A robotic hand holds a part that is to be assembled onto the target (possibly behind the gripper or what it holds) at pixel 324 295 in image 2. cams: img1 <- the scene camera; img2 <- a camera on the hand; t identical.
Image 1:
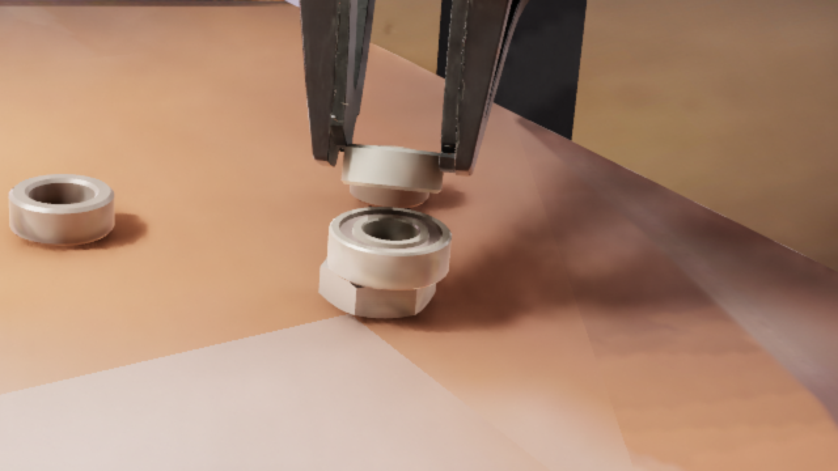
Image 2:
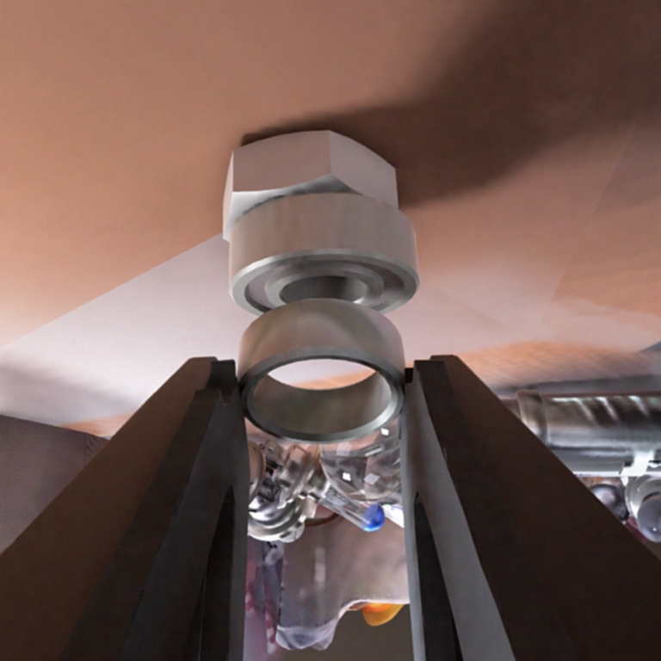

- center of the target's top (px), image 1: (390, 228)
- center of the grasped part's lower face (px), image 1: (391, 188)
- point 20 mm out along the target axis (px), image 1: (397, 119)
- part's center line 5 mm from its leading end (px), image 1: (394, 160)
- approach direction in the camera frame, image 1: [-0.06, 0.92, 0.38]
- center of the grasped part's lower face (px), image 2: (321, 349)
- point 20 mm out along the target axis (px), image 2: (328, 474)
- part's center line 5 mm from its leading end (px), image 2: (322, 387)
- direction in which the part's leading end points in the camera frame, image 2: [-0.03, -0.77, 0.63]
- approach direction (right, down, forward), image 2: [-0.02, -0.94, 0.33]
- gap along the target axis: 6.8 mm
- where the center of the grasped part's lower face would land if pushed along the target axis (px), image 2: (319, 290)
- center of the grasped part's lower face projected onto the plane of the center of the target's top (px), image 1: (388, 224)
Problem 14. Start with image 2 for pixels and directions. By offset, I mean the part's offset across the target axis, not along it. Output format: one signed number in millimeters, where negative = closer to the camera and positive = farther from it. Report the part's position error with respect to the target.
-1.4
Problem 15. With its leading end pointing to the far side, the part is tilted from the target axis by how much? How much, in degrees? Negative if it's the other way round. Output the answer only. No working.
20
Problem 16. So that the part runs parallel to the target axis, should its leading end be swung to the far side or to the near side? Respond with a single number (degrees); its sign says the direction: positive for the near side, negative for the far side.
20
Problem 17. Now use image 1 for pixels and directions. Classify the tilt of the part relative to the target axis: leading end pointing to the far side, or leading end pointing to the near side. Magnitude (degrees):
near side, 20 degrees
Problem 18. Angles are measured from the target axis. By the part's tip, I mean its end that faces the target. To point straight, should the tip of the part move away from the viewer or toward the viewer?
away
